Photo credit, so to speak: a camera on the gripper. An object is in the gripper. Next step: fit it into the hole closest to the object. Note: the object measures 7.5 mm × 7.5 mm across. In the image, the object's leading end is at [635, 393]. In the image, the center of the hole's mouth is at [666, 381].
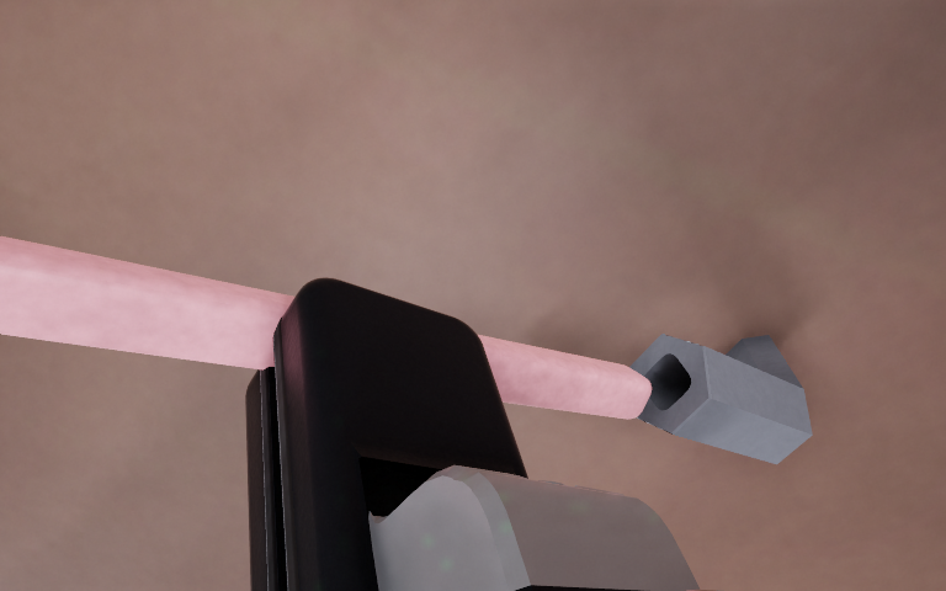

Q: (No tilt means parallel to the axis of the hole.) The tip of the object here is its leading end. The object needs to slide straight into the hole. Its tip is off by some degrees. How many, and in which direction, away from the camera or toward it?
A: 5 degrees, away from the camera.
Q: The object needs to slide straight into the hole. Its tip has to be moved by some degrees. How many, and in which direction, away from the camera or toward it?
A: 5 degrees, toward the camera.
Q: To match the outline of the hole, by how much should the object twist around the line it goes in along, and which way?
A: Clockwise, 20°.
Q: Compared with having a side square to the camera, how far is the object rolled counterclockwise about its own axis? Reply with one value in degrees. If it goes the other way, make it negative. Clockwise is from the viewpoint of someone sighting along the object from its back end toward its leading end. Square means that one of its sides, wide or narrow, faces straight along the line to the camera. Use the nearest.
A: -21
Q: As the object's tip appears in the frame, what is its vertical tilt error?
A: Tip tilted up
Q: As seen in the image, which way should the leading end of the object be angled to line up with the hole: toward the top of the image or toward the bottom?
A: bottom
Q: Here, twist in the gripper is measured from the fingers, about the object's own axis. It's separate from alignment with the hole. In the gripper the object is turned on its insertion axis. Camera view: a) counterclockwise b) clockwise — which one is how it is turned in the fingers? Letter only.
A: a
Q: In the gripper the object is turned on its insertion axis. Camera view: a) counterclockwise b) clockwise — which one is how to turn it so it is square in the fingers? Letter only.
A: b
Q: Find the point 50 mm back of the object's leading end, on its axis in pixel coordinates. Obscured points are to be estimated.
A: [378, 349]
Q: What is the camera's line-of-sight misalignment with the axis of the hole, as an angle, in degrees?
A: 38 degrees
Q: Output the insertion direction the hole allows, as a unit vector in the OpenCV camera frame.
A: [0.78, 0.29, 0.56]
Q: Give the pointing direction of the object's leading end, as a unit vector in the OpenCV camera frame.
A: [0.75, 0.20, 0.63]
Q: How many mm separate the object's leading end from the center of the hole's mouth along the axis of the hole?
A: 6.0 mm
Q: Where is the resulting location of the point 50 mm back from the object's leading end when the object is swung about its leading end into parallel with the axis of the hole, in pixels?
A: [371, 306]
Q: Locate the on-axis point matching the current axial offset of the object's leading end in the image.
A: [643, 373]
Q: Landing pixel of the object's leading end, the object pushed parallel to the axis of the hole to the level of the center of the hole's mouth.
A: [657, 400]
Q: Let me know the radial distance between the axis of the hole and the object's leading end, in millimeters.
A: 3.5 mm
